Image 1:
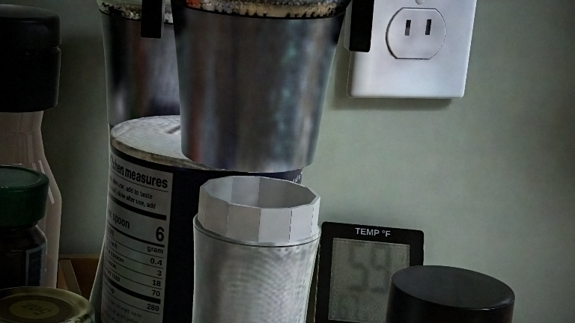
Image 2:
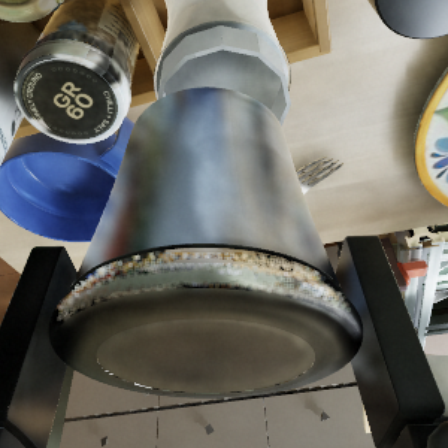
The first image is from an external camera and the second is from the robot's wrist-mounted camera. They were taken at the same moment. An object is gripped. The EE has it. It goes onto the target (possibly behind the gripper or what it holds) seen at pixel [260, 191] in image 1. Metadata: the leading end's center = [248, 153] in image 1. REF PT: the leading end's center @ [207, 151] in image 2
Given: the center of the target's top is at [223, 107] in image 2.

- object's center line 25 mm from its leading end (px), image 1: [252, 85]
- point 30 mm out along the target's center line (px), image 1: [267, 111]
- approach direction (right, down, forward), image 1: [-0.09, 0.97, 0.24]
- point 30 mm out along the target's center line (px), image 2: [227, 172]
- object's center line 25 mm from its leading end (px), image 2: [207, 215]
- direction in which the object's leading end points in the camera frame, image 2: [0.00, -0.74, 0.67]
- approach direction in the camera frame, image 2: [-0.02, -0.72, 0.69]
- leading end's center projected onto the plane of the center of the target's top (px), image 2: [207, 120]
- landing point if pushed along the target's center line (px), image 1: [244, 194]
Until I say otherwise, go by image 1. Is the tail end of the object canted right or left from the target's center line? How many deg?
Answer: 1.1° left
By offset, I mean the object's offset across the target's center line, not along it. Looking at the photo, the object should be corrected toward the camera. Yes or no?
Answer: No
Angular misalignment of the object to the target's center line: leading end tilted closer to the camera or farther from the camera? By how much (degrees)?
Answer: 1.6° farther
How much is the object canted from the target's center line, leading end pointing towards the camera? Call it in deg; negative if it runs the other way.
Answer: -1.6
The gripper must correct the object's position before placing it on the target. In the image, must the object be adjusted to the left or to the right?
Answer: To the right
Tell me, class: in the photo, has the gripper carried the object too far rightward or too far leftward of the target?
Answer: It has carried it too far leftward.
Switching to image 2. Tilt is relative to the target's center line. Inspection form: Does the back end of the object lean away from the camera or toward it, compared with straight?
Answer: The back end leans 1.6° away from the camera.
